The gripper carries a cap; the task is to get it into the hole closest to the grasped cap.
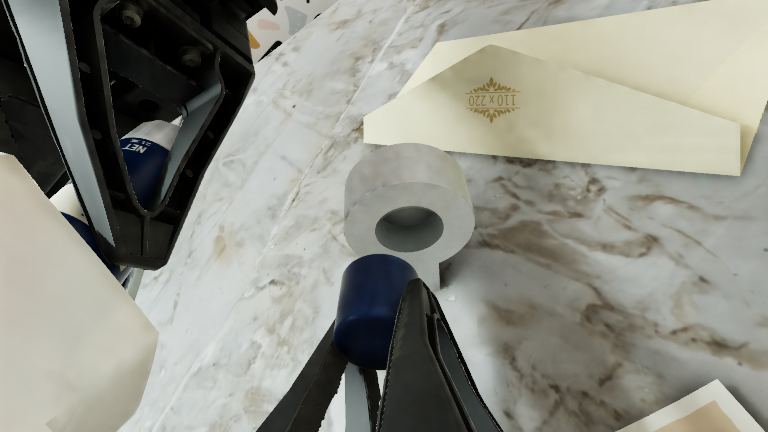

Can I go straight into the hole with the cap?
No. Swing the cap's rear end 3 degrees to the right and 11 degrees further from the camera, pivoting on its leading end. Move the cap 12 mm to the right and 9 mm further from the camera. Then slide it straight in.

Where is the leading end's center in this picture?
(380, 283)

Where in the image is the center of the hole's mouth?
(409, 230)

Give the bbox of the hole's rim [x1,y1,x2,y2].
[375, 206, 443, 252]

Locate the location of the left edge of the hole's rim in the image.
(375, 233)

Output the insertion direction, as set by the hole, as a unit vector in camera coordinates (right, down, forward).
[-0.04, -0.72, 0.70]

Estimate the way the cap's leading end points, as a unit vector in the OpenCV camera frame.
[0.03, -0.57, 0.82]

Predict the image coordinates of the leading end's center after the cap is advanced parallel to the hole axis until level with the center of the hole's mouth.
(377, 216)

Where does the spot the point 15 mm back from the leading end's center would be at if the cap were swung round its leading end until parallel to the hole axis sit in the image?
(382, 323)

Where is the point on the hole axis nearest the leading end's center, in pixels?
(416, 296)
